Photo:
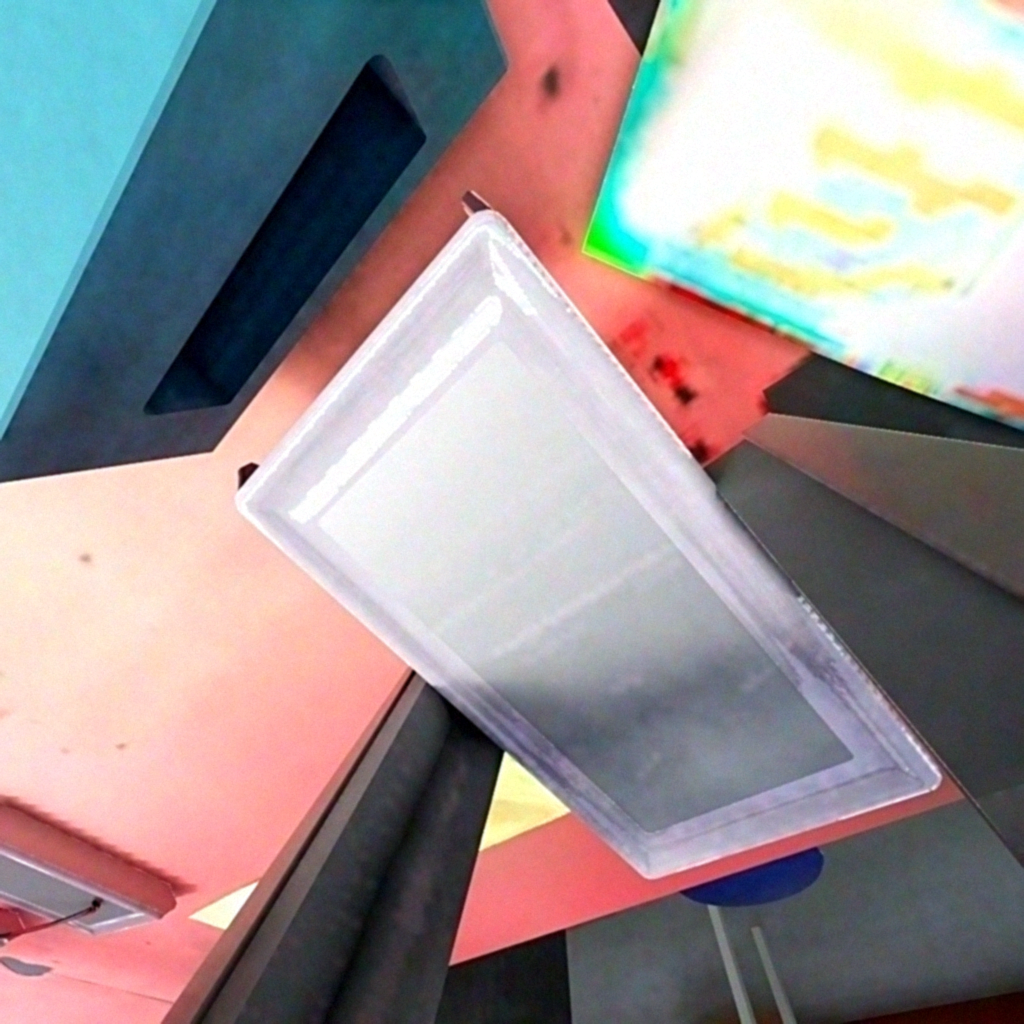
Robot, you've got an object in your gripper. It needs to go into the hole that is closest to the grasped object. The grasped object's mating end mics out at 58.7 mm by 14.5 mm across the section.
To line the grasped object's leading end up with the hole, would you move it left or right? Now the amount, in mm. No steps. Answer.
0 mm

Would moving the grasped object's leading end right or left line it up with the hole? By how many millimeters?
0 mm

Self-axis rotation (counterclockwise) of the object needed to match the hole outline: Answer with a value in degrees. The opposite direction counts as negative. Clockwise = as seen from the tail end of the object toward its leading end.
-0.6

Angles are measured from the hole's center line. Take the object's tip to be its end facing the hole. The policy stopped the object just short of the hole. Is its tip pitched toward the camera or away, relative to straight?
Its tip is pitched toward the camera.

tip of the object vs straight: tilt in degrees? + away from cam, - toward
-9.2°

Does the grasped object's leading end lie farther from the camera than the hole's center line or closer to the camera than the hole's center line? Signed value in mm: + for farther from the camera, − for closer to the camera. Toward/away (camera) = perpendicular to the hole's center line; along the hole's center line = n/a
0

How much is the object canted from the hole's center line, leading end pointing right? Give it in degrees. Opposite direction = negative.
-4.2

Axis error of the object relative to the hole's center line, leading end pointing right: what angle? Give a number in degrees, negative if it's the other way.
-4.2

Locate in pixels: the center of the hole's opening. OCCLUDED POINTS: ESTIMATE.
(279,279)

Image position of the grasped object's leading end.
(337,352)

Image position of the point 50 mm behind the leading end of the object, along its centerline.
(557,584)

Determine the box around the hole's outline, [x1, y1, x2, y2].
[142, 62, 425, 412]

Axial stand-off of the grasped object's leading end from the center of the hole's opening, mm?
14 mm

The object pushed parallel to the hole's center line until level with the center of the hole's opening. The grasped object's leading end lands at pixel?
(277,279)

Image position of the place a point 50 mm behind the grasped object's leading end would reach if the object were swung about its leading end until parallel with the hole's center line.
(551,612)

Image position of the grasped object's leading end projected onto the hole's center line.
(339,351)
